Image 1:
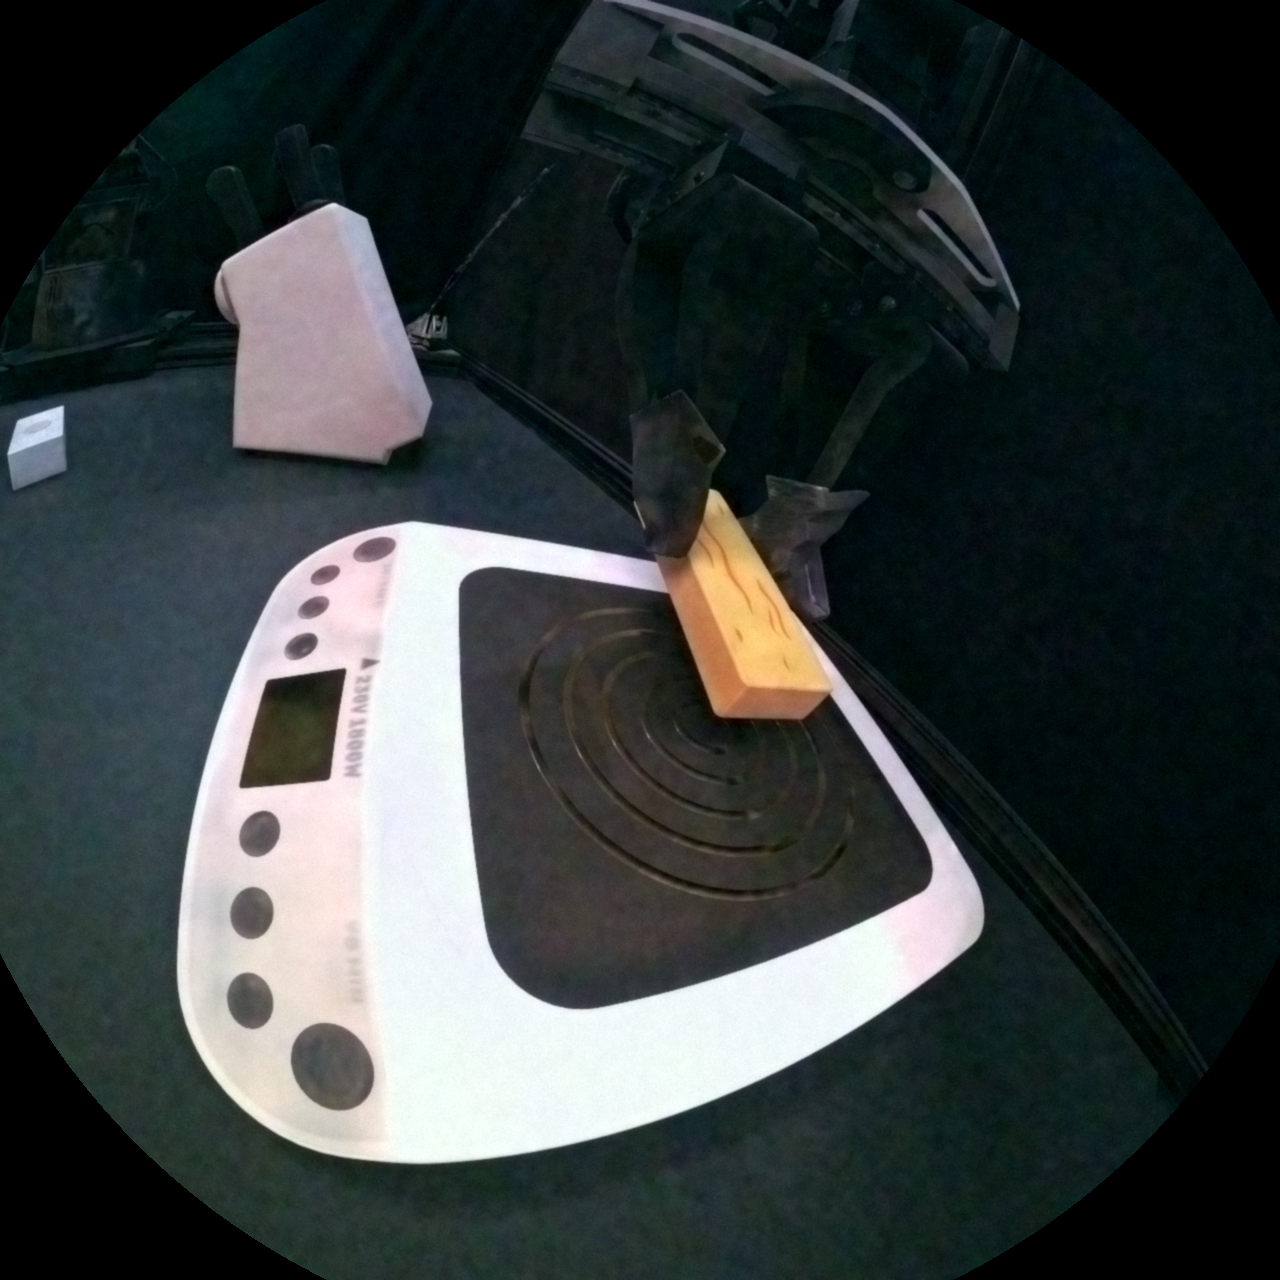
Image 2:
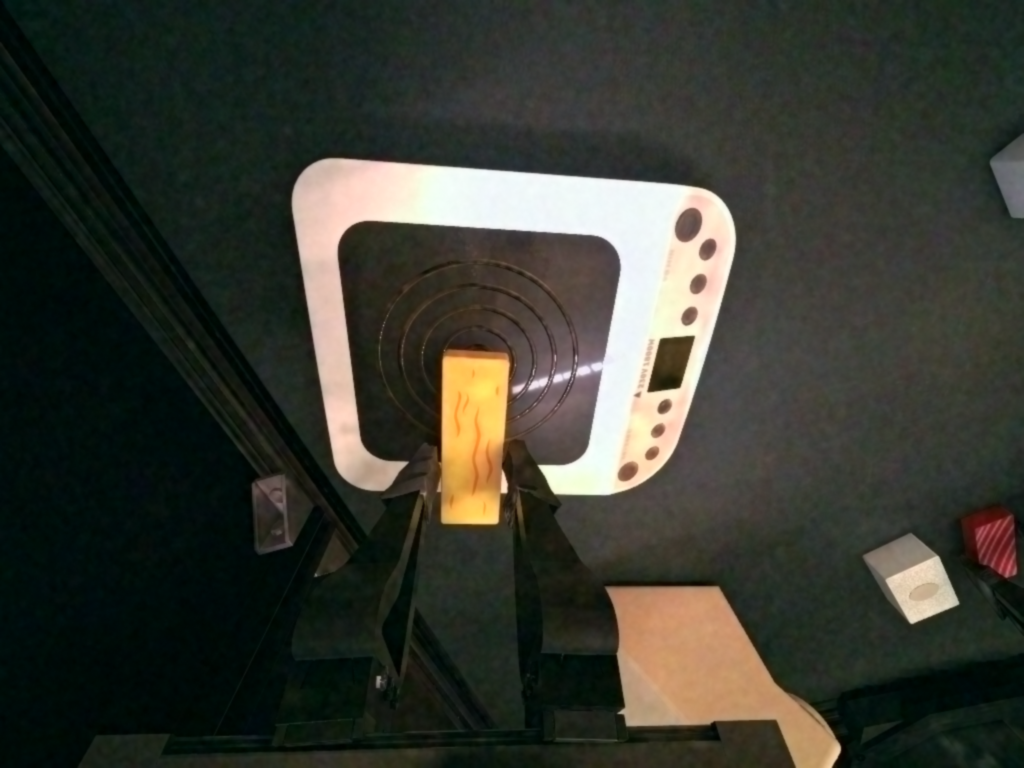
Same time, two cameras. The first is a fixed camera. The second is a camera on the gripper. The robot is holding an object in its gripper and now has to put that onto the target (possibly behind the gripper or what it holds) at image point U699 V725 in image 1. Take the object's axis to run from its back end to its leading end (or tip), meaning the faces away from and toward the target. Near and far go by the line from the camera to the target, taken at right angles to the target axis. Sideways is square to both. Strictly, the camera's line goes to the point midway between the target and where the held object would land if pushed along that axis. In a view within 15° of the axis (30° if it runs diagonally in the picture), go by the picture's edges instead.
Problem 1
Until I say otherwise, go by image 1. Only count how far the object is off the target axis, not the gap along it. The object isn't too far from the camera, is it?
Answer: Yes, it is.
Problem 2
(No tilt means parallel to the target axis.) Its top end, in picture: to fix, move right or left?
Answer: left
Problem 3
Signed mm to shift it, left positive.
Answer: -14.6 mm
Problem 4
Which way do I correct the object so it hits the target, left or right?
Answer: right
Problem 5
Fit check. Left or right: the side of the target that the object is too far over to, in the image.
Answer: Left
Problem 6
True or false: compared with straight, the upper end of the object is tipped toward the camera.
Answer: True
